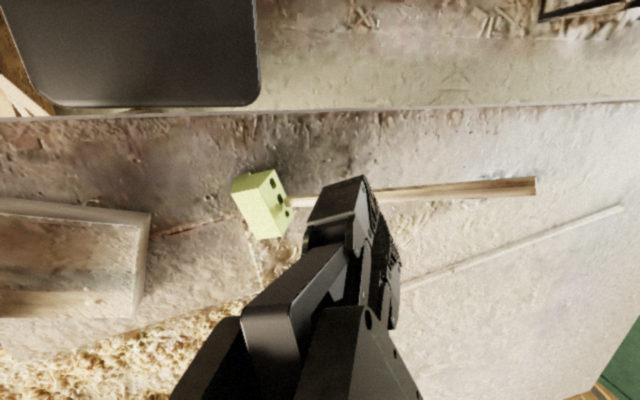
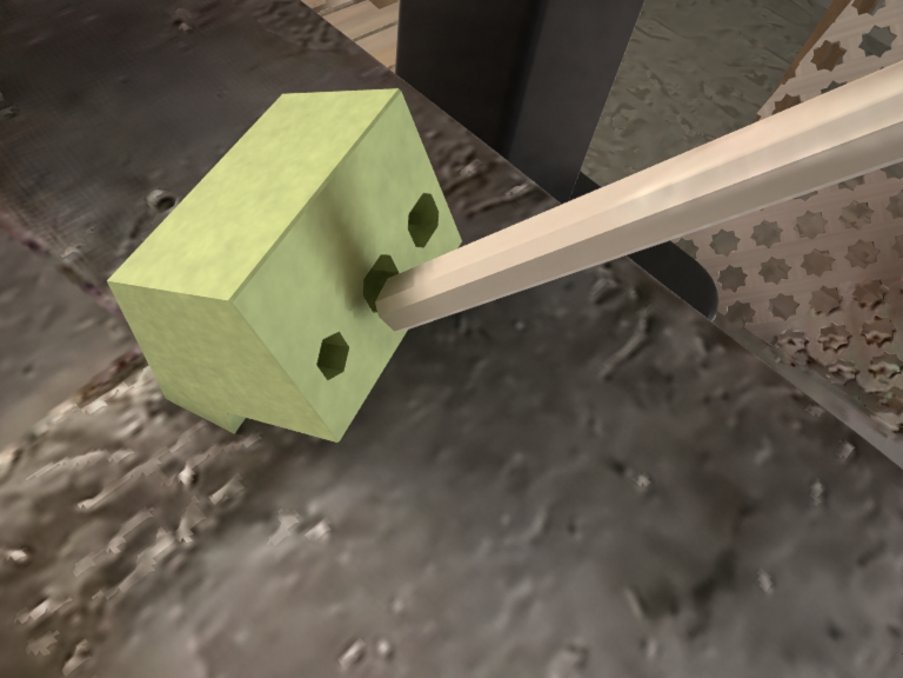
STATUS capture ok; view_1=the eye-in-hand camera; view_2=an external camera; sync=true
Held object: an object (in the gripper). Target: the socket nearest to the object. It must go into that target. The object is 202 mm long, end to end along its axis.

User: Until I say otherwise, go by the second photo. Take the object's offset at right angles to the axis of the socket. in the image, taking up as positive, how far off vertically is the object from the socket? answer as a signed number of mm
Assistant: -4 mm
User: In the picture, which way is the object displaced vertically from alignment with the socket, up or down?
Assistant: Down
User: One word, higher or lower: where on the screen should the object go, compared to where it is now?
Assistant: higher
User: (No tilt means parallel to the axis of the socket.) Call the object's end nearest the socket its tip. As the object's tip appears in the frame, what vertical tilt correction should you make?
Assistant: Tip tilted up
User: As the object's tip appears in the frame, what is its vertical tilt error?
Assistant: Tip tilted down
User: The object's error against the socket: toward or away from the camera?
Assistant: Toward
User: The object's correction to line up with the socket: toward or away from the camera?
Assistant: Away
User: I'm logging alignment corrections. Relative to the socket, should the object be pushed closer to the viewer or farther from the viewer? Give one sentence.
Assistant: It should be pushed farther from the viewer.
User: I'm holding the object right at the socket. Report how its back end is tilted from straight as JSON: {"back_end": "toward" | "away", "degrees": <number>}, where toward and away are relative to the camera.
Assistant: {"back_end": "toward", "degrees": 14}
